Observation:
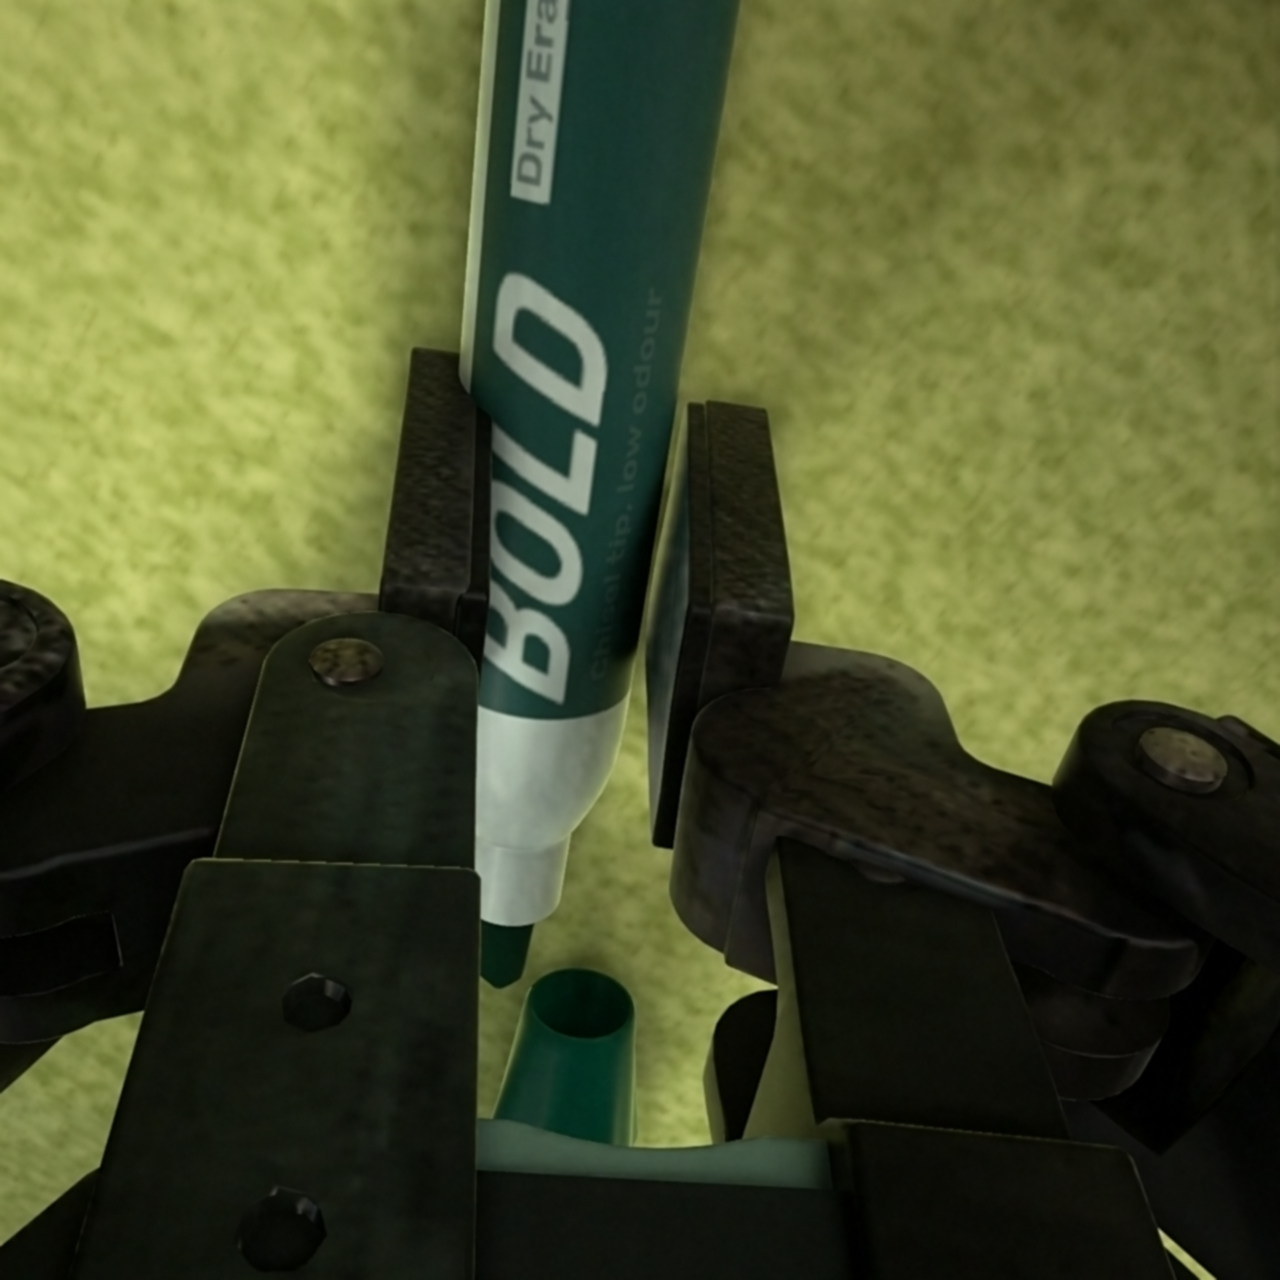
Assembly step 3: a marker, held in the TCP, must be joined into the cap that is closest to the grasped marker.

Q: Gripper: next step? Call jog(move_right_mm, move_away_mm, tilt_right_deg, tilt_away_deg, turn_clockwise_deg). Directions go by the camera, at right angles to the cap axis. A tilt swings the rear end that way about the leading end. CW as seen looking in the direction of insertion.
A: jog(9.0, 7.9, 0, 3, 0)
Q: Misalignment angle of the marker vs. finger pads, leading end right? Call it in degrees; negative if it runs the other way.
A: -0.8
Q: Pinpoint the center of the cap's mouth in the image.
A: [581, 1003]
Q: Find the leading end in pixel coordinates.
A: [499, 983]
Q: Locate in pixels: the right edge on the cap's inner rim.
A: [630, 1009]
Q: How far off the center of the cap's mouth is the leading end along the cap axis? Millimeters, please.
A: 8 mm
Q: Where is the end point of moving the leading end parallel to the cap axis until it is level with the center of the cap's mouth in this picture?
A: [492, 1043]
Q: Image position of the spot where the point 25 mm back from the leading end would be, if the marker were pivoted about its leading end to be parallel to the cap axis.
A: [523, 776]
